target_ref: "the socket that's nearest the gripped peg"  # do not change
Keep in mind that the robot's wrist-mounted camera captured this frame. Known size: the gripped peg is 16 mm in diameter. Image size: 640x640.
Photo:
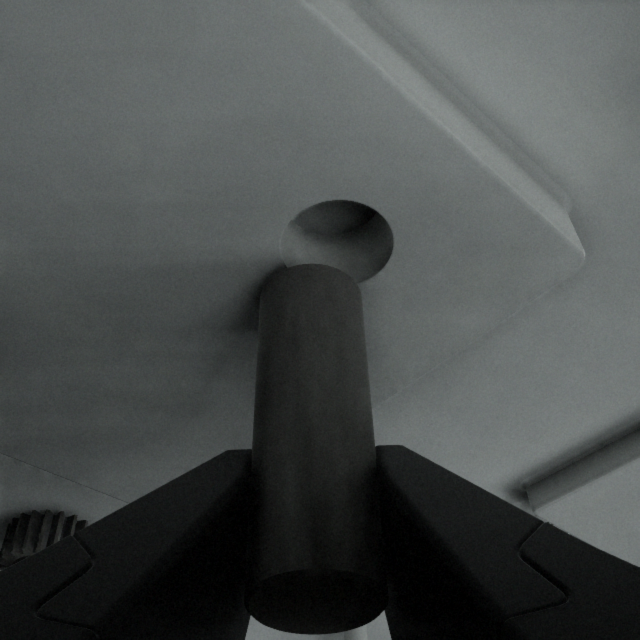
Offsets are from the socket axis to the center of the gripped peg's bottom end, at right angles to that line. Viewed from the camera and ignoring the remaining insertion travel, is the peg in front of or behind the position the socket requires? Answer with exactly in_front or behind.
behind

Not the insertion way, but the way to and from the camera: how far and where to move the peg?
9.1 mm closer to the camera

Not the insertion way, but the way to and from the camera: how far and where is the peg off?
9.1 mm too far from the camera

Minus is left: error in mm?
-4.5 mm
